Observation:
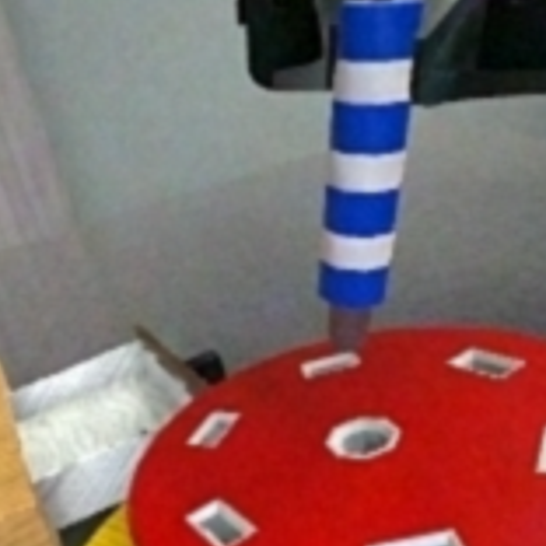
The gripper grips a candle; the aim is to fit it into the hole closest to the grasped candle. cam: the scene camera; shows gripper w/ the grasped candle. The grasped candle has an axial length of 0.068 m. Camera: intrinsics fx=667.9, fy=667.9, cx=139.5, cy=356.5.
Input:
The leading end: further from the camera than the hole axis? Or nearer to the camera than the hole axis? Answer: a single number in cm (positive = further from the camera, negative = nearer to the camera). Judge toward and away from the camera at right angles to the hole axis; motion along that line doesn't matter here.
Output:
+0.26
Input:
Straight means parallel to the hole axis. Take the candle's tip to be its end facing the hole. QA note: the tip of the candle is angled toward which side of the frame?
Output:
Left
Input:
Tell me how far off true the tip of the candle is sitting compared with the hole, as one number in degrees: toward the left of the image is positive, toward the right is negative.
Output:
15°
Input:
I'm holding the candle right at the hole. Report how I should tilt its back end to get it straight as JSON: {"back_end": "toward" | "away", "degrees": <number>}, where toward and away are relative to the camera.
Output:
{"back_end": "away", "degrees": 5}
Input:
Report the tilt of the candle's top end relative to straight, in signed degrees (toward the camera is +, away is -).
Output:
+5°
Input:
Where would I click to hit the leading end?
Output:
[346, 346]
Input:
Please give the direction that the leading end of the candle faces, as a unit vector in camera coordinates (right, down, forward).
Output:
[0.06, 0.86, 0.50]
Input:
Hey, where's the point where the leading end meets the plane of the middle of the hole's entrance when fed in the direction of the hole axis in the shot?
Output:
[364, 429]
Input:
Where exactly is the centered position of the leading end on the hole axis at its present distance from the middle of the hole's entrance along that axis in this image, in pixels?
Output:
[343, 352]
